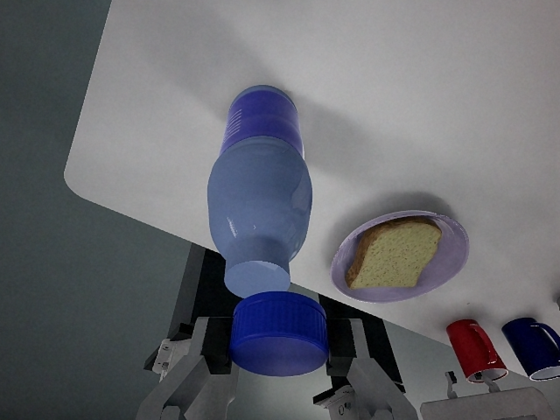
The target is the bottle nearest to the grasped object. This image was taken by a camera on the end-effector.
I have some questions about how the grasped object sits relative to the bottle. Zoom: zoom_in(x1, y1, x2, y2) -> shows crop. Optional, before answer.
zoom_in(170, 170, 380, 380)
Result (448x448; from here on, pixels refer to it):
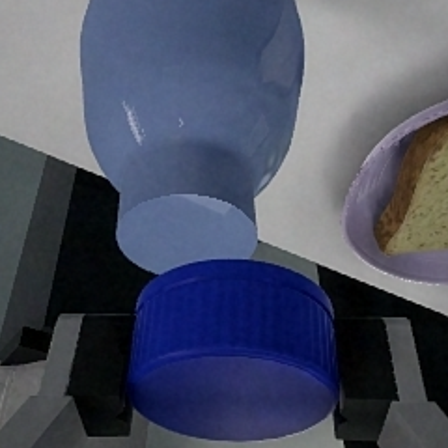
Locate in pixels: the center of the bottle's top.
(187, 240)
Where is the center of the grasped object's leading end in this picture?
(234, 314)
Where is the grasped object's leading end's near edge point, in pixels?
(237, 256)
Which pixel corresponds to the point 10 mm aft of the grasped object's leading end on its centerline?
(232, 361)
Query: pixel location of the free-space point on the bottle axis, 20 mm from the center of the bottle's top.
(185, 315)
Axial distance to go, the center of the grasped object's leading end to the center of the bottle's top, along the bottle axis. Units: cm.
2.5 cm
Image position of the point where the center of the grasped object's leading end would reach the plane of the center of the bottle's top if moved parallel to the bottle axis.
(231, 217)
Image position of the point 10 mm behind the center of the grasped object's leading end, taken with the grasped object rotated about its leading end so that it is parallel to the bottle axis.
(236, 361)
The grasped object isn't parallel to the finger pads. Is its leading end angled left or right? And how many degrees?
1° right
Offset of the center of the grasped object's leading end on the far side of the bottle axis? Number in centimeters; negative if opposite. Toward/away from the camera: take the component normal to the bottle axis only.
-0.9
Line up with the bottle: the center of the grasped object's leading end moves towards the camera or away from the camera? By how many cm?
0.9 cm away
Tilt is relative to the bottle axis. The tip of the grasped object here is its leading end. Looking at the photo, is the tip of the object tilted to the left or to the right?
To the right.
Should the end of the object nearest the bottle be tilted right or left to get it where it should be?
left
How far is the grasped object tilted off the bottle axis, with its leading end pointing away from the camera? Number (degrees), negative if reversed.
0
